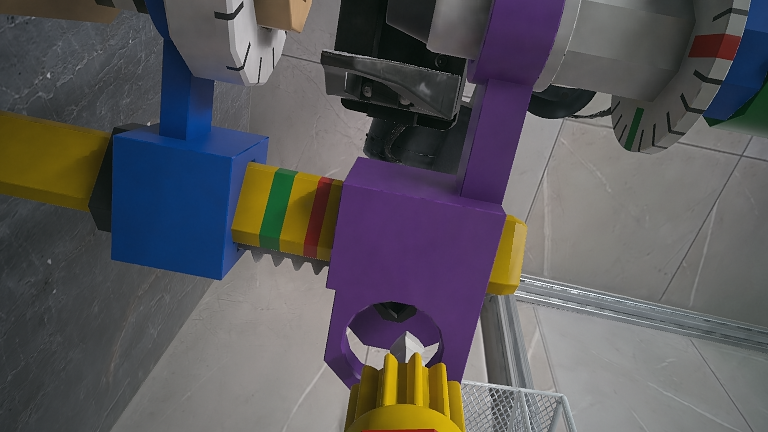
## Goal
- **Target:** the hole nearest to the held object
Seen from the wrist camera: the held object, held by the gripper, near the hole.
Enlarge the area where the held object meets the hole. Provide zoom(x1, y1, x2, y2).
zoom(300, 212, 520, 432)
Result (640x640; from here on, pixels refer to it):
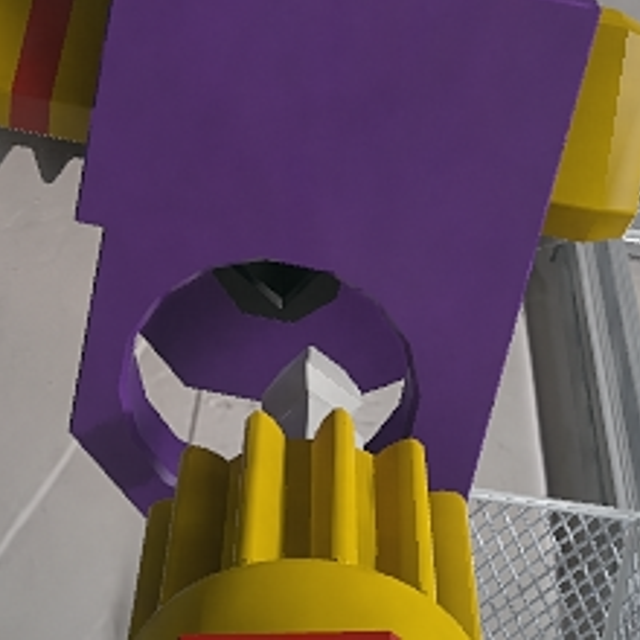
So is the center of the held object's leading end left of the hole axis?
No
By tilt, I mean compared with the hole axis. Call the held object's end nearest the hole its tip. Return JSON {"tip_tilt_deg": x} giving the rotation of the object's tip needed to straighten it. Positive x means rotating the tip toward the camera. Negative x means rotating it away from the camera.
{"tip_tilt_deg": -5}
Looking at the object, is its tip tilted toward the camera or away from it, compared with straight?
toward
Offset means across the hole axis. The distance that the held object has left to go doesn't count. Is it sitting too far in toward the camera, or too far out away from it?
Too far in toward the camera
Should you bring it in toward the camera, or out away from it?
Out away from it
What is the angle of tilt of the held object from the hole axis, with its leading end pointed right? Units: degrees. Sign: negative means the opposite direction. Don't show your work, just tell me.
-1
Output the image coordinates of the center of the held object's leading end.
(311, 370)
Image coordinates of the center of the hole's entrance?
(279, 262)
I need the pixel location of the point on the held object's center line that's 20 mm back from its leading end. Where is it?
(308, 514)
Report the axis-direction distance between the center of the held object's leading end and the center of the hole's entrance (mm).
30.0 mm
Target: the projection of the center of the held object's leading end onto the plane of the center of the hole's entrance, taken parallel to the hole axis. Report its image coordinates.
(317, 233)
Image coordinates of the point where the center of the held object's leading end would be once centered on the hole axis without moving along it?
(267, 404)
